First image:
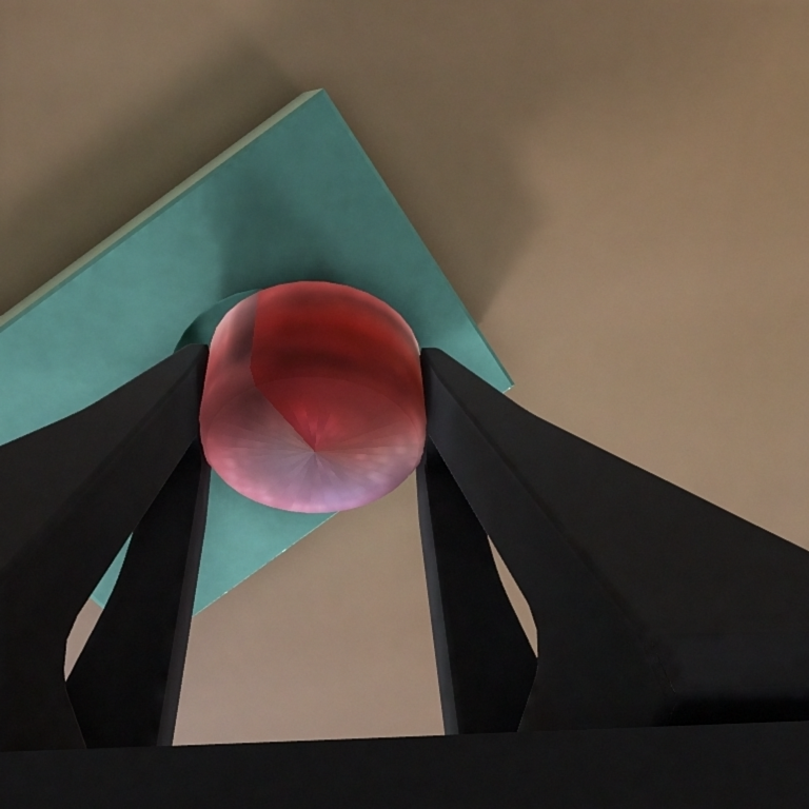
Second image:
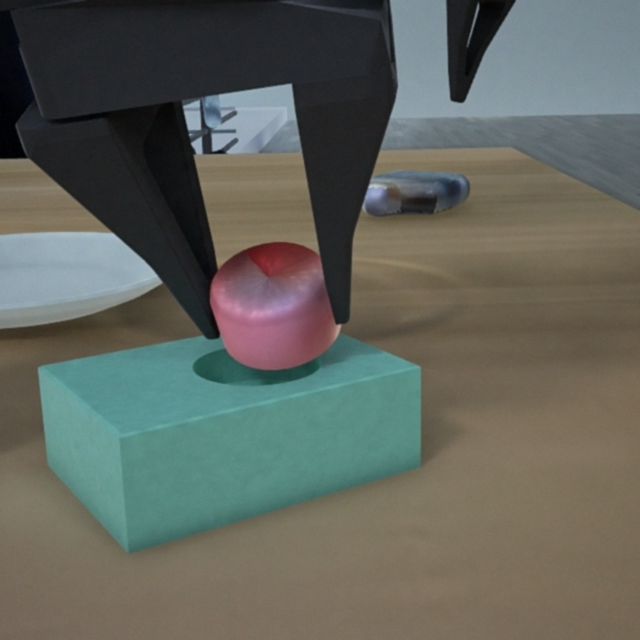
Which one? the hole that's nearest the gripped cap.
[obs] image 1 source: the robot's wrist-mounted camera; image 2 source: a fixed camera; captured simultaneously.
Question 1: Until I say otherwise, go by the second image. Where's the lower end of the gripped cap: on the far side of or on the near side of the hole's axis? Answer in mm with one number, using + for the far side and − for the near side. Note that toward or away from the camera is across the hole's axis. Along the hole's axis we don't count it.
5.8
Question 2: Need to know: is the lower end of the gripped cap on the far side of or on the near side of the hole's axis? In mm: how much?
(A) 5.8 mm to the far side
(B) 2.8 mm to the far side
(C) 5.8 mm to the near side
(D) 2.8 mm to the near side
A
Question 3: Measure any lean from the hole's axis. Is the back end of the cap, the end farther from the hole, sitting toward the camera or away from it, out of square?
Toward the camera
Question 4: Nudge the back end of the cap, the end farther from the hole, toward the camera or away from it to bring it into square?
Away from it
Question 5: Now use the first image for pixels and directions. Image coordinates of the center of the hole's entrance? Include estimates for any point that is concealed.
(274, 389)
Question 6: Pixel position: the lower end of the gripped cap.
(317, 365)
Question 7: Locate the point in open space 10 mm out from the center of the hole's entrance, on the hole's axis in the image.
(279, 411)
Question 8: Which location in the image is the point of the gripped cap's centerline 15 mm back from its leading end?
(316, 440)
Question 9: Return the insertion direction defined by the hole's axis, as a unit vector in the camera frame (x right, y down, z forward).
[-0.23, -0.35, 0.91]
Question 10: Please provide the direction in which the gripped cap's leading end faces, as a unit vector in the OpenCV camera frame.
[-0.07, -0.73, 0.68]
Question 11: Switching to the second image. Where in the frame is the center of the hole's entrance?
(257, 363)
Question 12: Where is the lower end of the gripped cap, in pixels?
(281, 326)
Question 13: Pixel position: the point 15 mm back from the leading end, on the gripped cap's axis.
(270, 283)
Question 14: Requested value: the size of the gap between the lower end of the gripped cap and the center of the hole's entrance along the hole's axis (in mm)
8.2 mm
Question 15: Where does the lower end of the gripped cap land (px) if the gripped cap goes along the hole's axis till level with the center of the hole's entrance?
(282, 356)
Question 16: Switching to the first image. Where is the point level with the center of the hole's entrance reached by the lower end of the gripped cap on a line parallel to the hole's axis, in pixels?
(310, 350)
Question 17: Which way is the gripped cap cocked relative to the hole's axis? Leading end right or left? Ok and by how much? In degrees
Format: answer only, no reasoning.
Right, 13 degrees
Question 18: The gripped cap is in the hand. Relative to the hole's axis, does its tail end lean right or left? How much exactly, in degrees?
Left, 13 degrees
